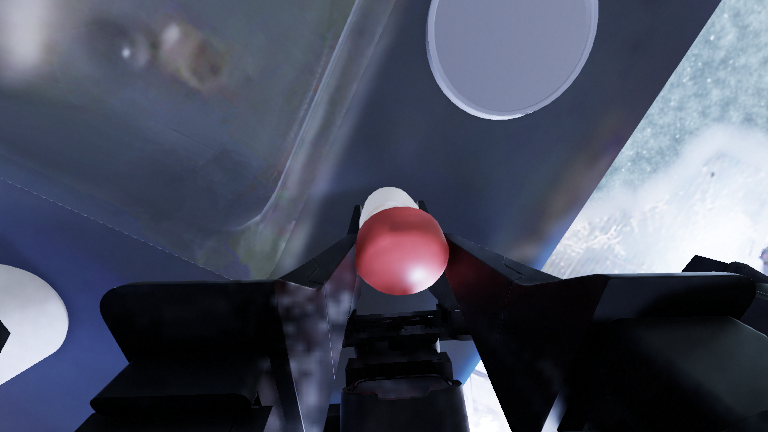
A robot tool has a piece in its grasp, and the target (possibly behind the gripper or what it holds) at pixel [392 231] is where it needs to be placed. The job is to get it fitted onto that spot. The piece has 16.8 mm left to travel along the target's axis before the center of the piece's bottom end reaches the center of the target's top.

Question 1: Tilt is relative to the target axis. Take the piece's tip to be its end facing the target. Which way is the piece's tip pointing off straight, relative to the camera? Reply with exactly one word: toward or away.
toward
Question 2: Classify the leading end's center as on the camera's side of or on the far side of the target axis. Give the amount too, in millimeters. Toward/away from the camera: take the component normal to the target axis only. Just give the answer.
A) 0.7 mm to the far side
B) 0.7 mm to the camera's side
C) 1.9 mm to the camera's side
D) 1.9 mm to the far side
D
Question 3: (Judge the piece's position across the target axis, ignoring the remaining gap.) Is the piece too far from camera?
Yes
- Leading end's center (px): (399, 243)
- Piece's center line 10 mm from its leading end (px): (401, 257)
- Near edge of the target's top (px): (386, 201)
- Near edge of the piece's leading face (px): (391, 207)
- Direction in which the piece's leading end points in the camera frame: [-0.04, -0.55, 0.83]
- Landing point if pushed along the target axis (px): (397, 233)
